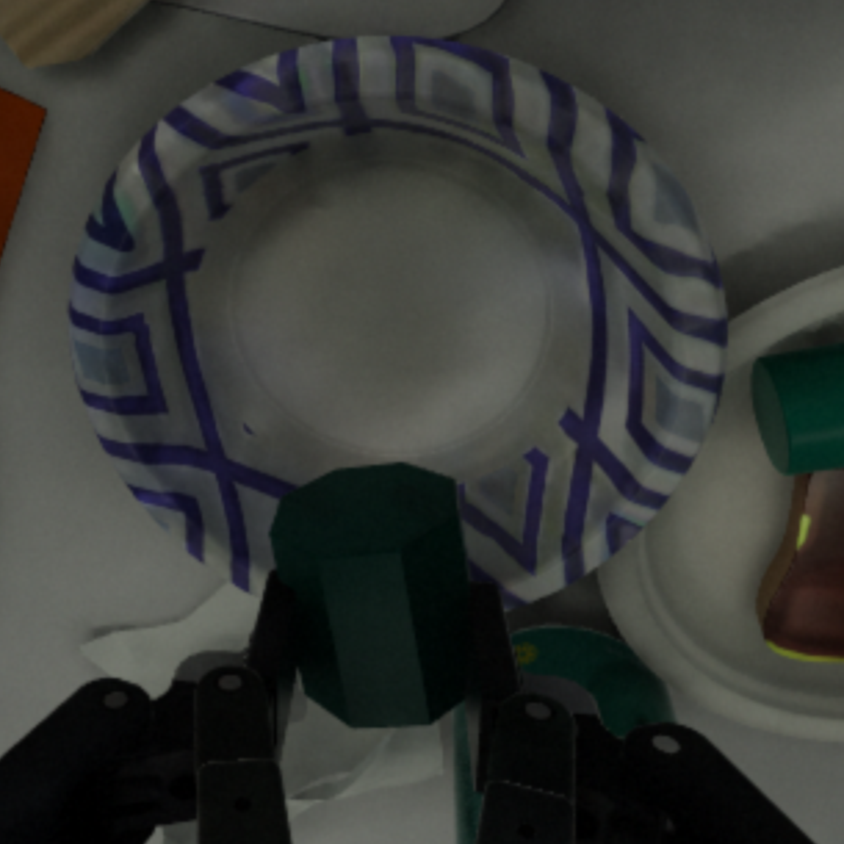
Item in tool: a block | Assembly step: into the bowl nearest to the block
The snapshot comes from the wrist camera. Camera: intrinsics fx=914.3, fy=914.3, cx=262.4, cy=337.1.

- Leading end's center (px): (383, 542)
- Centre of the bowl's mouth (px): (375, 385)
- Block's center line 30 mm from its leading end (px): (376, 619)
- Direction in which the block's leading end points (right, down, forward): [0.16, -0.31, 0.94]
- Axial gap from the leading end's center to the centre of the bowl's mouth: 15 mm
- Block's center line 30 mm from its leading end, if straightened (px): (376, 636)
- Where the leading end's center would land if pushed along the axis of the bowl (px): (385, 504)
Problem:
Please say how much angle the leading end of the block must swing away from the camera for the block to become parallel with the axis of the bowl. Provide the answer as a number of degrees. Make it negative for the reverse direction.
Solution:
-8
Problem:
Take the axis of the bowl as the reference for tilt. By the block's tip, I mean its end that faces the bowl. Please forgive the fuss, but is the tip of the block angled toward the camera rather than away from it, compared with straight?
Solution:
No
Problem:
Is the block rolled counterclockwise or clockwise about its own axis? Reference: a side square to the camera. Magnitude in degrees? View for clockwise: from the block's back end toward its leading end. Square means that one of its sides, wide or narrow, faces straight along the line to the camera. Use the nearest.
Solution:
Counterclockwise, 13 deg
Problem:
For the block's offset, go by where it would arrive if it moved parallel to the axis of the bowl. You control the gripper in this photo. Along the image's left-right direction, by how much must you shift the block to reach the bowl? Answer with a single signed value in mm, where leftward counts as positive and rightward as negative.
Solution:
+5 mm
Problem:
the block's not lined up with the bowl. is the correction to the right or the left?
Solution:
to the left
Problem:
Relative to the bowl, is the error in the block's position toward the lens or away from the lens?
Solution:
Away from the lens
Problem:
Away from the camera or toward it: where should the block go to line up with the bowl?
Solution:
Toward it
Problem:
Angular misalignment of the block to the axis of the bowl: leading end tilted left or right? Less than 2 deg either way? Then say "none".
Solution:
none
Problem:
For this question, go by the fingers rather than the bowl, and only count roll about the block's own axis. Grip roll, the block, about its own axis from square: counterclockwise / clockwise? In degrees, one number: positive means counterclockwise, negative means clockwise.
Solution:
11
